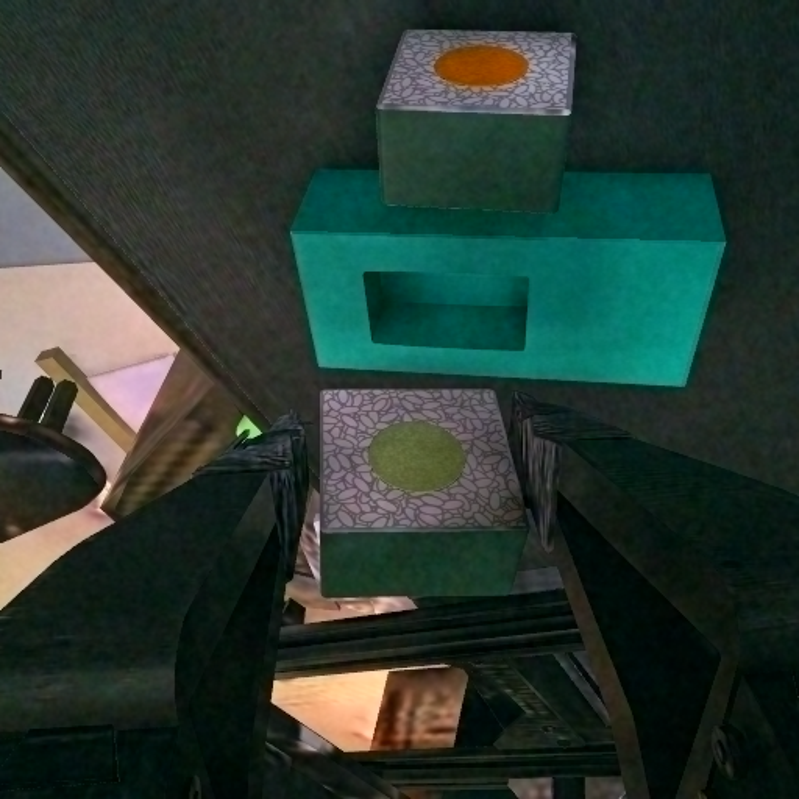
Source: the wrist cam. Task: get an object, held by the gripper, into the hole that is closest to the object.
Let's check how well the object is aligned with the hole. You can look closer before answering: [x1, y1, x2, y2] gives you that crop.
[230, 200, 640, 610]
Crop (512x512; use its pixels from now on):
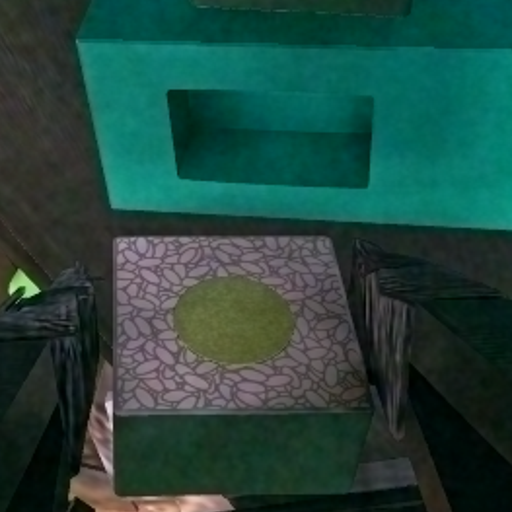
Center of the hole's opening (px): [270, 140]
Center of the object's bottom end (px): [218, 277]
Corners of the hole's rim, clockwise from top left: [165, 87], [374, 94], [368, 189], [178, 180]
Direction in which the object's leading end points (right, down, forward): [-0.07, -0.69, 0.72]
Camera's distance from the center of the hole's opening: 18.7 cm
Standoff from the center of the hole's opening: 35 mm
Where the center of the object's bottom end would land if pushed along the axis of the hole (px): [244, 147]
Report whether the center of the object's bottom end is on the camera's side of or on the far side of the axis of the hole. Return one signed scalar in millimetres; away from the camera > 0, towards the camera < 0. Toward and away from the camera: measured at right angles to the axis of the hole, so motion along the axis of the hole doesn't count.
3
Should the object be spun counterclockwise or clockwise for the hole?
Counterclockwise
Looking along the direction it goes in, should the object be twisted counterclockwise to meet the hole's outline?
Yes.
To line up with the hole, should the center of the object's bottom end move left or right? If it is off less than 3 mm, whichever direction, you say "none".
Right
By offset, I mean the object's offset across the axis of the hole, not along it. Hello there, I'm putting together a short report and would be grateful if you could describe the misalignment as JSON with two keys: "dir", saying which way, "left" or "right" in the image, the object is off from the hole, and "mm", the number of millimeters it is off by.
{"dir": "left", "mm": 5}
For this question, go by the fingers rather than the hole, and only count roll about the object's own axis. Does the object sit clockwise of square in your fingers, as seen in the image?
Yes
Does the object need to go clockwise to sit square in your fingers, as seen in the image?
No
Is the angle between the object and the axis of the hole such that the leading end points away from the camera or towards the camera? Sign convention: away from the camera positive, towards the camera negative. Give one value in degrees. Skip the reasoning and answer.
5.2
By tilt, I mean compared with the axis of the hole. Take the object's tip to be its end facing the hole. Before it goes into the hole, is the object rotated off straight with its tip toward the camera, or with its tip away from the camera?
It's rotated with its tip away from the camera.
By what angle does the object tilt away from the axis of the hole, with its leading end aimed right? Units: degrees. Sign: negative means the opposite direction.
-12.1
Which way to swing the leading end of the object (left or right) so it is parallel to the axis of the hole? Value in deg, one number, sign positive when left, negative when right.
-12.1
